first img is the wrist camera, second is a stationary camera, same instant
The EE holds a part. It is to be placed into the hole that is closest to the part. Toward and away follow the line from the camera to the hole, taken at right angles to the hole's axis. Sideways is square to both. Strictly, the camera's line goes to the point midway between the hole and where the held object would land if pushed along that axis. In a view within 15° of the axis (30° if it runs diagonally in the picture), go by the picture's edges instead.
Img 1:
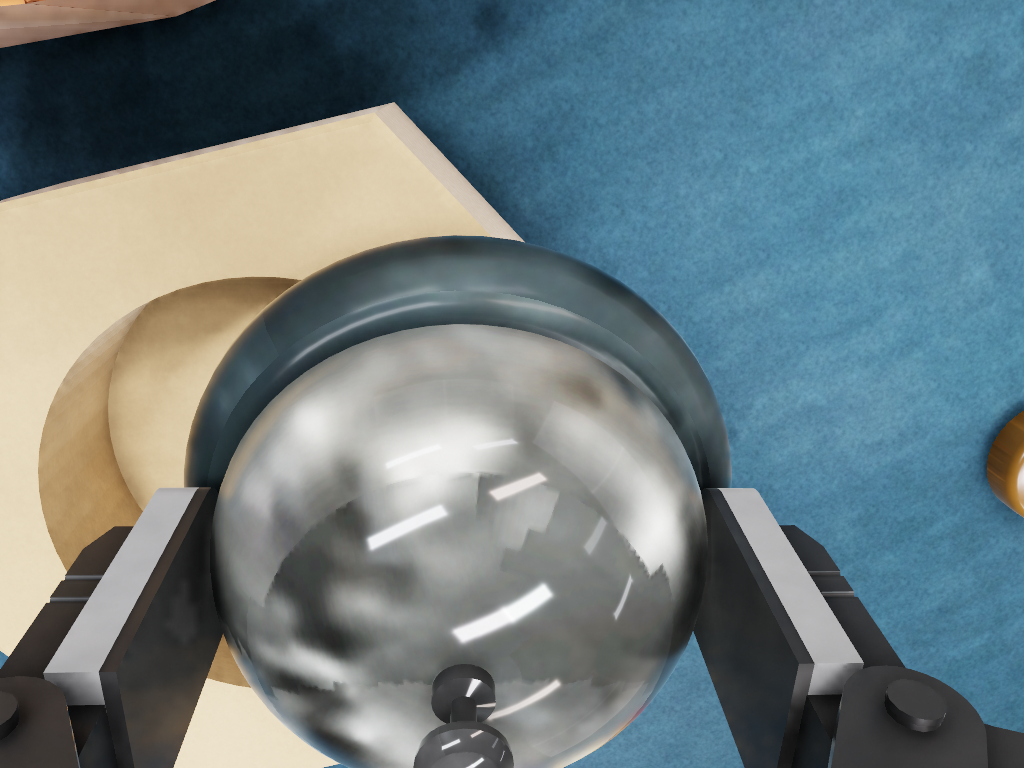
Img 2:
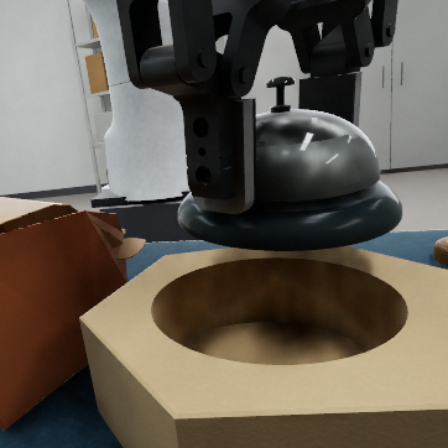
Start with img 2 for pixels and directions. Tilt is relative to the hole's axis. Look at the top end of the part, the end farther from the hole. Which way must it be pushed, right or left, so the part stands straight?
Left

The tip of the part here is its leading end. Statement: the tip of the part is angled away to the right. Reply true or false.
false

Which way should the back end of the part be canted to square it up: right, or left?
It should be canted left.

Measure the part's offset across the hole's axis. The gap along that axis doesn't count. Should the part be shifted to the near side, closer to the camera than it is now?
Yes

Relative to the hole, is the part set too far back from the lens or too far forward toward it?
Too far back from the lens, 34.8 mm.

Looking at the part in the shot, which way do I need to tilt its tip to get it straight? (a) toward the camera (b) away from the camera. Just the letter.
a

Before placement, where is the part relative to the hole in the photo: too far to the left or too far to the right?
It's too far to the right.

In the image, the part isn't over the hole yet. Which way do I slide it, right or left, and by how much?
Left, 6.8 mm

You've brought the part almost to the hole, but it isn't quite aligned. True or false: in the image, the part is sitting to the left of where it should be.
False
